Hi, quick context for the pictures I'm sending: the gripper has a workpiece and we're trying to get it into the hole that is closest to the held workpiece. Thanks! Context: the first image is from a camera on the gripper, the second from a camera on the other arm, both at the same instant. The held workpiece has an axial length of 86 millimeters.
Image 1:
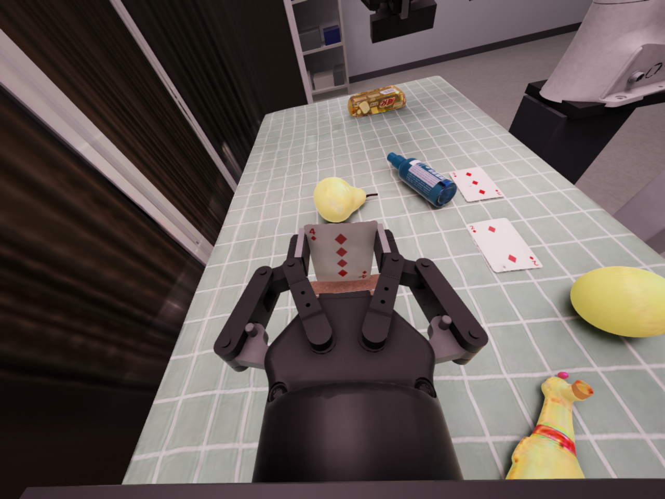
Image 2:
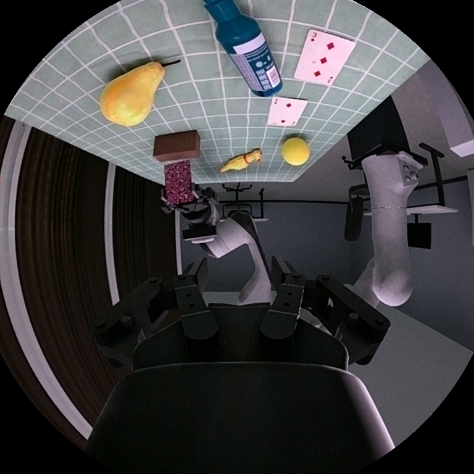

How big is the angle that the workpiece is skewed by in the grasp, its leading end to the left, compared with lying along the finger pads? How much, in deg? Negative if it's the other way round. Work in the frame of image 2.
0

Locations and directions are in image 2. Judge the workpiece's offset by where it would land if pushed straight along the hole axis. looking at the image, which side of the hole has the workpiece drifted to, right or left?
left

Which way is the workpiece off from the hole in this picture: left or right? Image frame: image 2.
left

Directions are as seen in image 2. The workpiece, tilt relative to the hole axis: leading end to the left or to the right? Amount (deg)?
Left, 7°

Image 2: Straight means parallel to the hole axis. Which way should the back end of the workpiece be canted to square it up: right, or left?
It should be canted left.

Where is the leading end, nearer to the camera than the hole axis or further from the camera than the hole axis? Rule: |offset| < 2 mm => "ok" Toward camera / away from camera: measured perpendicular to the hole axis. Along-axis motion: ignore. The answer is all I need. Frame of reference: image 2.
Nearer

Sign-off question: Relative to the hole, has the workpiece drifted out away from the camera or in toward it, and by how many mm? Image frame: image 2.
In toward the camera, 6.9 mm
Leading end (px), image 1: [343, 280]
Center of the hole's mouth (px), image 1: [345, 293]
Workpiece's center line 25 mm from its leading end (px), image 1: [342, 267]
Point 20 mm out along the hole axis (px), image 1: [343, 284]
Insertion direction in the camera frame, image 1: [0.18, 0.61, 0.77]
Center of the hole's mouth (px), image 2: [178, 156]
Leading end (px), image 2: [176, 162]
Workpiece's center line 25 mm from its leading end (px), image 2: [177, 173]
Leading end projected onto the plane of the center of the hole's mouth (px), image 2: [177, 155]
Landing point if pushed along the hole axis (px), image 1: [345, 287]

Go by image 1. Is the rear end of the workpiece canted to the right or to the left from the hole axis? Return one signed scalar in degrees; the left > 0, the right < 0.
-6
